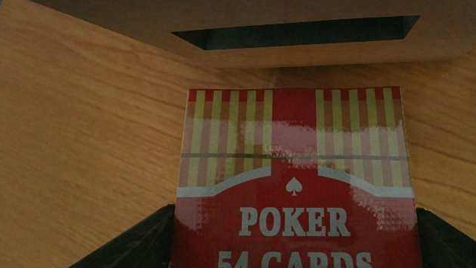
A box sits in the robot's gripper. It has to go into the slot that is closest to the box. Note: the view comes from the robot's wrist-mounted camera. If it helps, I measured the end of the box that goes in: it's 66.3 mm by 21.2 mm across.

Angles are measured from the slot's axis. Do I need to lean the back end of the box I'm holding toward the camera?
No.
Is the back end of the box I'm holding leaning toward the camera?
Yes.
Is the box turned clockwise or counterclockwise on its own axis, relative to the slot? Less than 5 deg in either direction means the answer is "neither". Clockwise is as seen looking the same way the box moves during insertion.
clockwise
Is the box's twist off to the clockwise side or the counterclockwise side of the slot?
clockwise
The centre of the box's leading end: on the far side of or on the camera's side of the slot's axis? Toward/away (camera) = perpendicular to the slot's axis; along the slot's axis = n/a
far side
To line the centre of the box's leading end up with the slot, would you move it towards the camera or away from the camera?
towards
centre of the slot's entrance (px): (292, 35)
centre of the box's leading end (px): (293, 96)
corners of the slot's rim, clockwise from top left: (166, 31), (422, 13), (403, 39), (205, 50)
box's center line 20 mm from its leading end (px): (293, 156)
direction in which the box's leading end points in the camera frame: [0.00, -0.95, 0.30]
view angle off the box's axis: 71 deg
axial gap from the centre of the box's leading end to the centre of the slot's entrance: 18.2 mm
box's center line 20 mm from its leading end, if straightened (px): (294, 156)
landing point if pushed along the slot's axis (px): (292, 43)
